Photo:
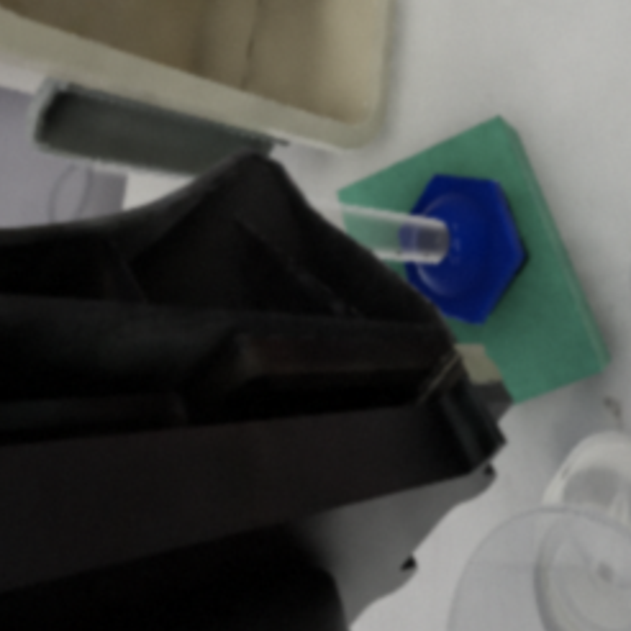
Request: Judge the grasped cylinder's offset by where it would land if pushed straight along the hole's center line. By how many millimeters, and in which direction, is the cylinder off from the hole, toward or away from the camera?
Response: 6 mm toward the camera
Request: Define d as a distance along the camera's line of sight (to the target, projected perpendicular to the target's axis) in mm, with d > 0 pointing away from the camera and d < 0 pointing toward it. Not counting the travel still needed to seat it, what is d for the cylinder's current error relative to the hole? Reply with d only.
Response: -6
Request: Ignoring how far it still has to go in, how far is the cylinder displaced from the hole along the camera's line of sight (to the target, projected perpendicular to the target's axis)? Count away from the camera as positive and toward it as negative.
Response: -6 mm
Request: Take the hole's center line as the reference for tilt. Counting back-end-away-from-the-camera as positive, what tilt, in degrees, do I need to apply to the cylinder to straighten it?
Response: -15.3 degrees
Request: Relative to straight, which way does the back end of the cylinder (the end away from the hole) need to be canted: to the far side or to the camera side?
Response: Camera side
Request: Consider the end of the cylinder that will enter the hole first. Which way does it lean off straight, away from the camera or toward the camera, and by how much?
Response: Toward the camera, 15.3°
